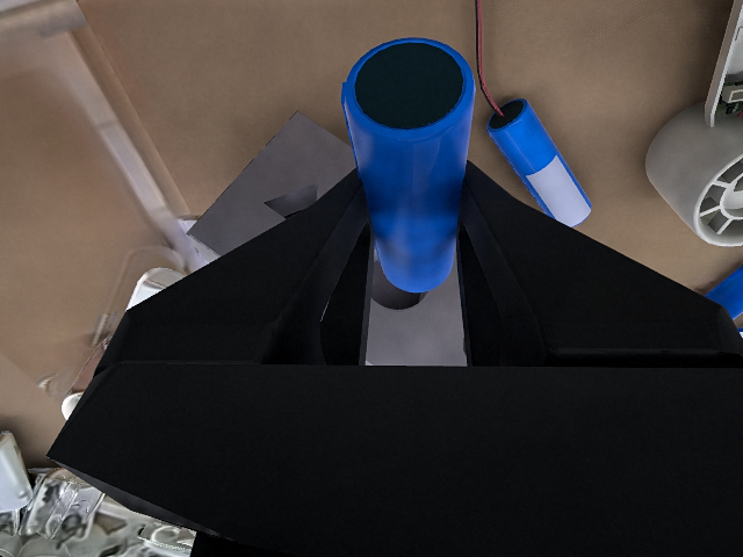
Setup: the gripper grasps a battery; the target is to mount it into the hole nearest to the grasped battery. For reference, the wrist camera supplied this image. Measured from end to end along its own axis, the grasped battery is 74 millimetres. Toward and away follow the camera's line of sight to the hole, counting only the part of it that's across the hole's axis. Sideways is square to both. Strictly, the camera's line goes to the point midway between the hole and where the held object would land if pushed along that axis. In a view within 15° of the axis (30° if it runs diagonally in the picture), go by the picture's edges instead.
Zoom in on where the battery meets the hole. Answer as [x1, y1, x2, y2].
[260, 60, 610, 410]
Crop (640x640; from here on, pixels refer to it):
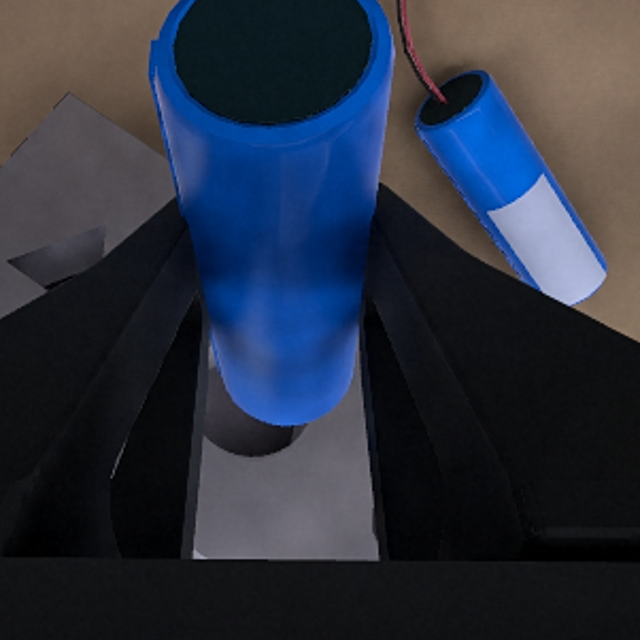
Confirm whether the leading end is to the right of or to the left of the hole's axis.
right
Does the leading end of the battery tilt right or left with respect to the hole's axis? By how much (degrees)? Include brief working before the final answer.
Leading end at (285, 367)
50 mm back along its center line: (276, 196)
If it were straight, that would be at (371, 233)
The difference has a component of 100.2 px left
At about 8.68 px/mm, that's 100.2 / 8.68 = 11.5 mm
Its back end leans asin(11.5 / 50) = 13° that way, so its leading end points right
Answer: 13° right
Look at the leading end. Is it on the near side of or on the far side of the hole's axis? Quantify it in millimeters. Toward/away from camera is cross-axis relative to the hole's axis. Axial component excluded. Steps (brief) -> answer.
Leading end at (285, 367), hole at (249, 394)
Gap along the axis ≈ 33.1 mm
Pushed straight in, it lands at (253, 416)
Its miss has a component of 17.1 px to the near side
Scale that way ≈ 4.6 px/mm
Offset = 17.1 / 4.6 = 3.7 mm
Answer: 3.7 mm to the near side
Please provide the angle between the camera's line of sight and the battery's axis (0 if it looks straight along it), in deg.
23
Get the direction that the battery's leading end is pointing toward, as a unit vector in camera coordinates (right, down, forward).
[0.11, 0.36, 0.93]
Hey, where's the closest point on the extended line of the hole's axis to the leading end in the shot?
(279, 340)
